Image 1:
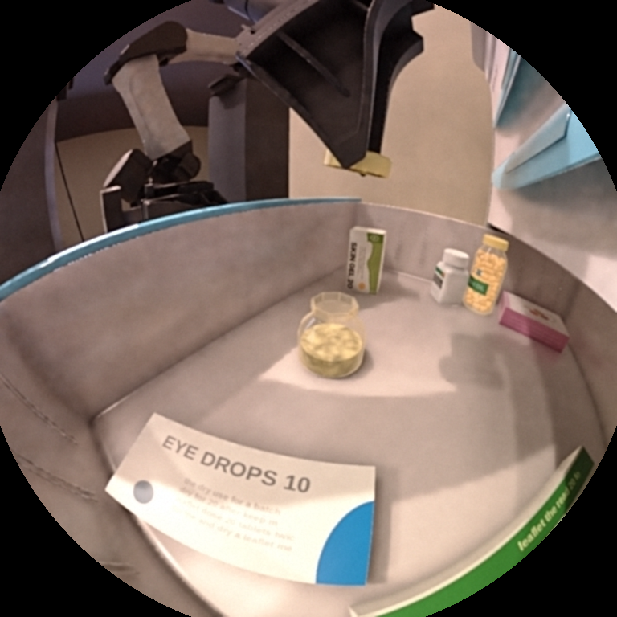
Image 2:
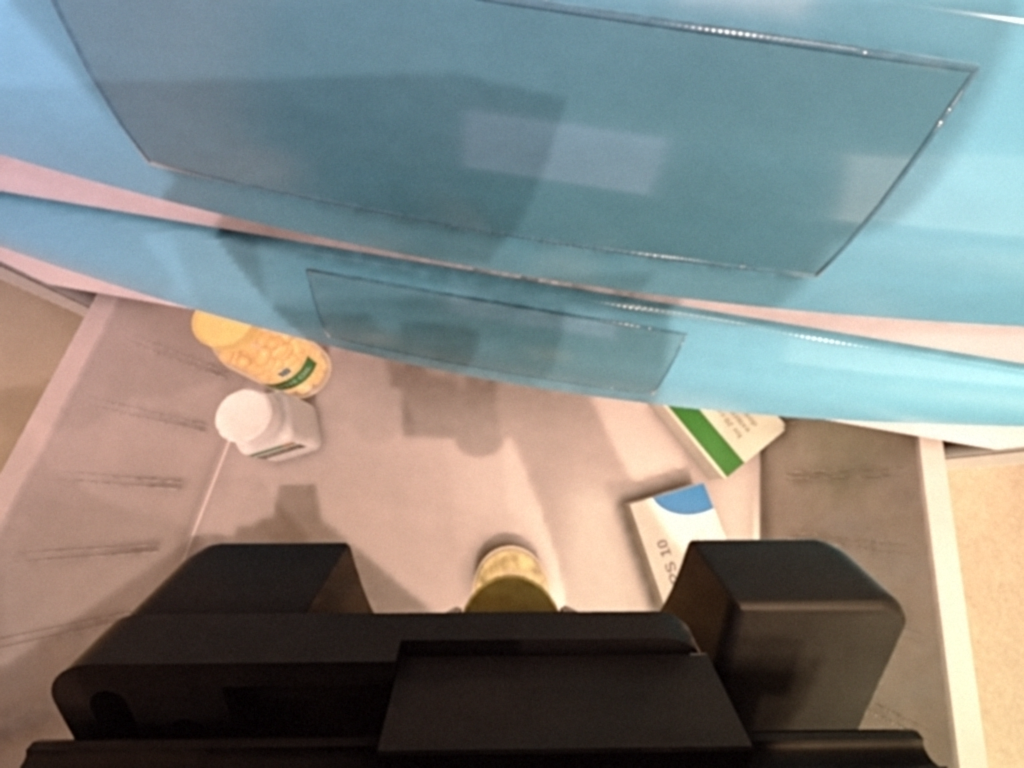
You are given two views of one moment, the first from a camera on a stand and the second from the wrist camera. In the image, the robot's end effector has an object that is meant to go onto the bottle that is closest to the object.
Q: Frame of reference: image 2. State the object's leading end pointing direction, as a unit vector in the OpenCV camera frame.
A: [-0.02, 0.42, 0.91]
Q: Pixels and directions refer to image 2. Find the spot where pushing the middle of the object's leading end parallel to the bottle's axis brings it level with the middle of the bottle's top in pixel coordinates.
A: (507, 586)
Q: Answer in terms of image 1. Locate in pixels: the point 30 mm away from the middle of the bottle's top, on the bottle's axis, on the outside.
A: (337, 257)
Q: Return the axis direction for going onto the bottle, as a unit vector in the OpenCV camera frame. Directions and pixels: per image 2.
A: [-0.03, 0.29, 0.96]
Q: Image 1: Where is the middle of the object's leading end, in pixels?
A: (356, 170)
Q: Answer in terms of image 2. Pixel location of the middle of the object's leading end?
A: (510, 629)
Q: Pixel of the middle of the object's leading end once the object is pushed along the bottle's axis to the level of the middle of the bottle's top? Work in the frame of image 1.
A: (346, 302)
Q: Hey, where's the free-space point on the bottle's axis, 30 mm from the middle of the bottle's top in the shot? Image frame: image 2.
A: (514, 614)
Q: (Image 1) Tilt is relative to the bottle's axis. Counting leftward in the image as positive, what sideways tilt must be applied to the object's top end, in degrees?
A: 8°
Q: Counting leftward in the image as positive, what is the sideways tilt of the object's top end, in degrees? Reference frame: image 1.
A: -8°
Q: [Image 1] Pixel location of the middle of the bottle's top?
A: (334, 302)
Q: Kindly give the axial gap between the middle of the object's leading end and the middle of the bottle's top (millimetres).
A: 81 mm
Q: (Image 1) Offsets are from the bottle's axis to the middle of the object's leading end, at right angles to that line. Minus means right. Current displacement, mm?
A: -8 mm
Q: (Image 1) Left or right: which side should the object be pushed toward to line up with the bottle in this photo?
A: left
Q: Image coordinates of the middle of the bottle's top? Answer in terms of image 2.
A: (512, 600)
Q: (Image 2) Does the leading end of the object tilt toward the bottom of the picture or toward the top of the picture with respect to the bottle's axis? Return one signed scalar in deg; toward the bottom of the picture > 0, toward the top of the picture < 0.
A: 8
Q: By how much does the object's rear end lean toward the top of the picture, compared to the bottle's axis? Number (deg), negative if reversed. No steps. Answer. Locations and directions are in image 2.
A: 8
